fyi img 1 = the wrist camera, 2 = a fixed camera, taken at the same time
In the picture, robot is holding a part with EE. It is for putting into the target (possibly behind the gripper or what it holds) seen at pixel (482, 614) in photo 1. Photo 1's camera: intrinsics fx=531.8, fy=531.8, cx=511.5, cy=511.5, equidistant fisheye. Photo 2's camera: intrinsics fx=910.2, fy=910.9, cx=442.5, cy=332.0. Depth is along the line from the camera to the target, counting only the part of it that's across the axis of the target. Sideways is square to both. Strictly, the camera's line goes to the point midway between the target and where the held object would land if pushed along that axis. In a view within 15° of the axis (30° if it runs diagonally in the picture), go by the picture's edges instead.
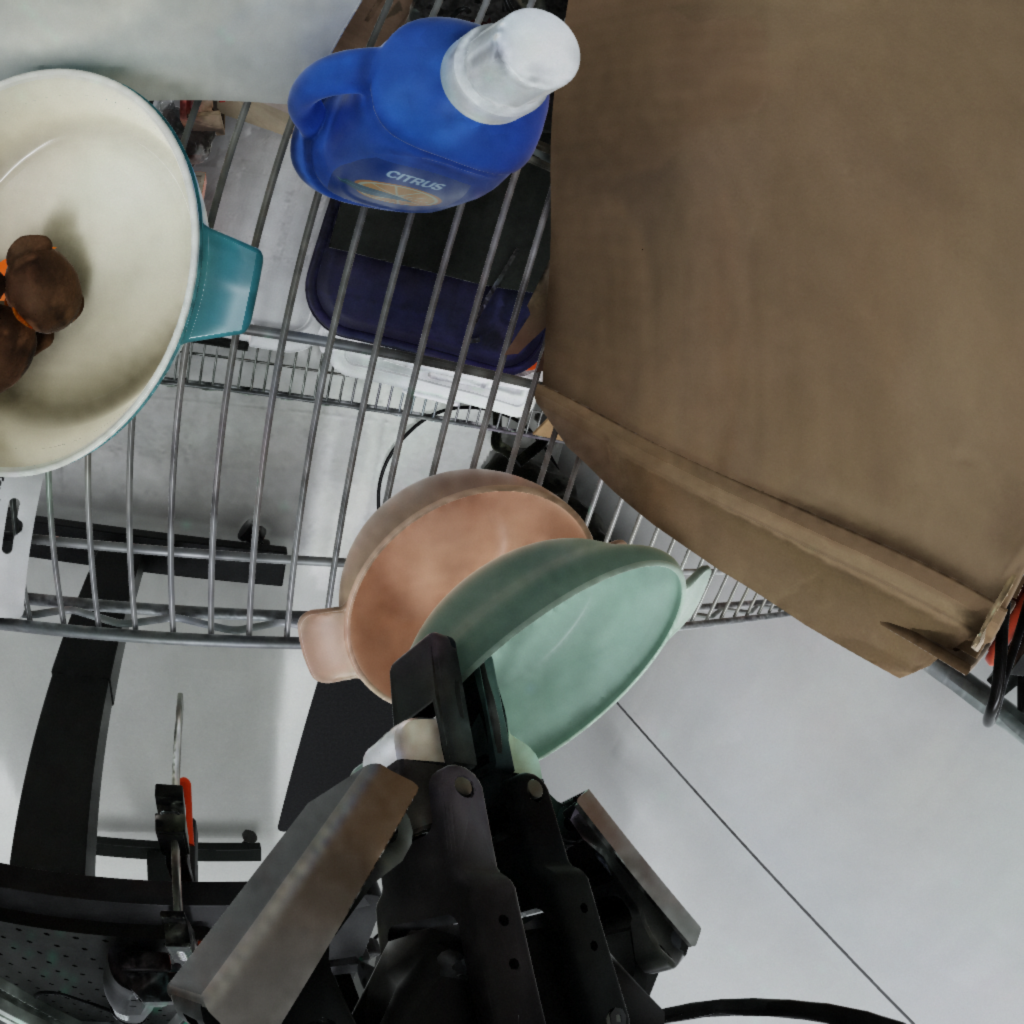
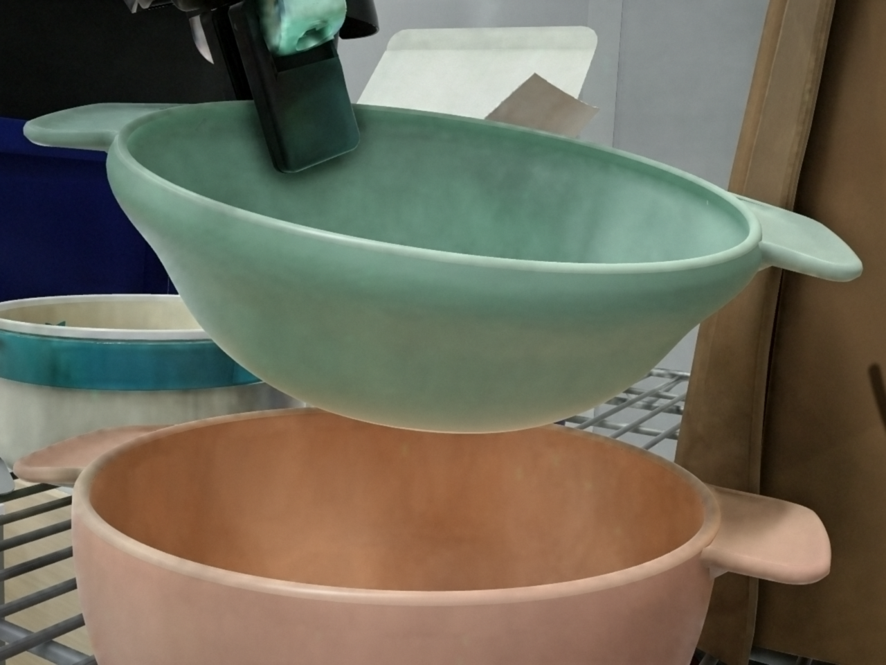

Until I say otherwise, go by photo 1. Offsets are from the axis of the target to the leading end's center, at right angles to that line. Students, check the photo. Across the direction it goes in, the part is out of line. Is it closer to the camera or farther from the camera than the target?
Closer
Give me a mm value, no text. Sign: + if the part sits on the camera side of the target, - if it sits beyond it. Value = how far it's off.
12.7
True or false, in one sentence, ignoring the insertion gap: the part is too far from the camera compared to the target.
False, it is not too far from the camera.
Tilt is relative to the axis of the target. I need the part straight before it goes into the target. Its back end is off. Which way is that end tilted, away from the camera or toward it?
Away from the camera.
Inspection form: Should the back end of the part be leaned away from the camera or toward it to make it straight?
The back end should be leaned 15.5° toward the camera.
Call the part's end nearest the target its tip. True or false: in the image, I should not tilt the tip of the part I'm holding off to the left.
True
